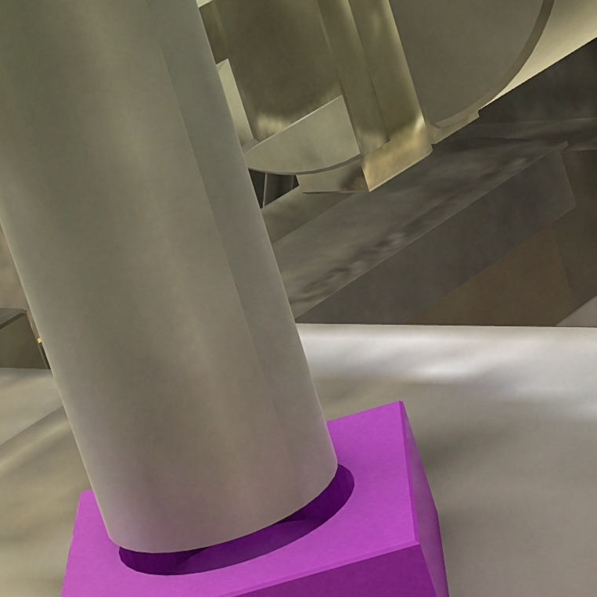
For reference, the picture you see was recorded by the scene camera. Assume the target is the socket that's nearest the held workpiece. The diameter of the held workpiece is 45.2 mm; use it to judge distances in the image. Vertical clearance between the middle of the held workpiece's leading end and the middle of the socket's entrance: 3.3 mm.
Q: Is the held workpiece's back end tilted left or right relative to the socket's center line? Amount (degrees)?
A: right, 0.7°
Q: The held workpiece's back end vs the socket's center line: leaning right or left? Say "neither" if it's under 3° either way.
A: neither
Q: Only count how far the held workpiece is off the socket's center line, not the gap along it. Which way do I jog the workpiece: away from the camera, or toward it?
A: toward
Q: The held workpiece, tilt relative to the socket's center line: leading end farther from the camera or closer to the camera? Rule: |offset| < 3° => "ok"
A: ok
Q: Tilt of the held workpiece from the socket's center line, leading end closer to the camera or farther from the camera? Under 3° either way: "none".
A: none
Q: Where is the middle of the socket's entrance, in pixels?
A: (236, 515)
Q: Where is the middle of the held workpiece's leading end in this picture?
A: (222, 494)
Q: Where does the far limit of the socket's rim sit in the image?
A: (222, 474)
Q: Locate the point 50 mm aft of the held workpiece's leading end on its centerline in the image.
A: (142, 251)
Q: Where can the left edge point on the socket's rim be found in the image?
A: (119, 555)
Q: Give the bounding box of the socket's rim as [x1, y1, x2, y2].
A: [118, 459, 354, 574]
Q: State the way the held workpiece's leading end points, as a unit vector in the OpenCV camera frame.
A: [0.27, 0.90, 0.35]
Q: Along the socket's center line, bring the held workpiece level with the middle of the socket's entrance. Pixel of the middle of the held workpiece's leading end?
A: (227, 510)
